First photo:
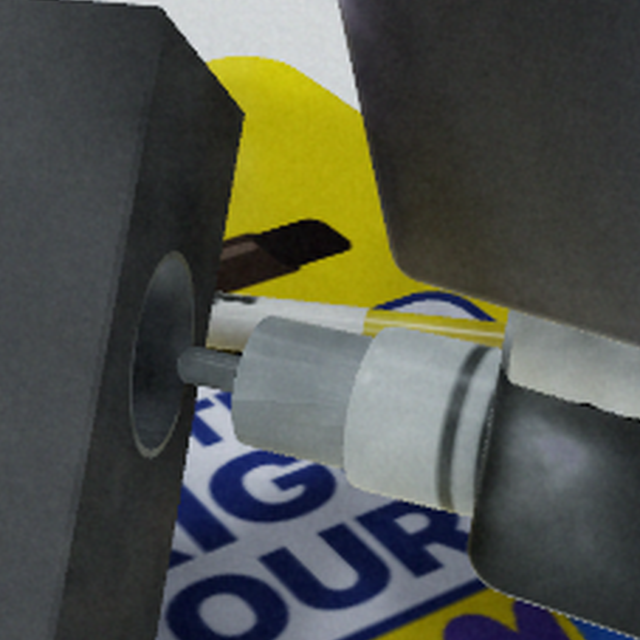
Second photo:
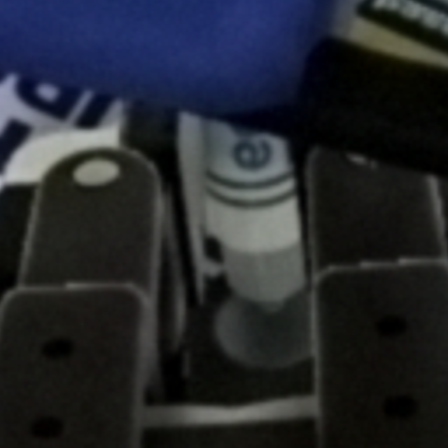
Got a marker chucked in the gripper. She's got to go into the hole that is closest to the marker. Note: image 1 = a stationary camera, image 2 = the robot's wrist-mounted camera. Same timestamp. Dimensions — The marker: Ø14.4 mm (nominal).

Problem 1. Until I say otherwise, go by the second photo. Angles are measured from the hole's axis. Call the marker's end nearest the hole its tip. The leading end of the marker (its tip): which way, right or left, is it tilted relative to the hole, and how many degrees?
Left, 8°
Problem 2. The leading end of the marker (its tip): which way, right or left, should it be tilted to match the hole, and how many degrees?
Right, 8°
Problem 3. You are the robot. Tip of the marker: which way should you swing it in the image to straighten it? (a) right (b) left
a
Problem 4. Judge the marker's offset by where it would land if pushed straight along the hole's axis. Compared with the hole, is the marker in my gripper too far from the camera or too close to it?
It's too far from the camera.
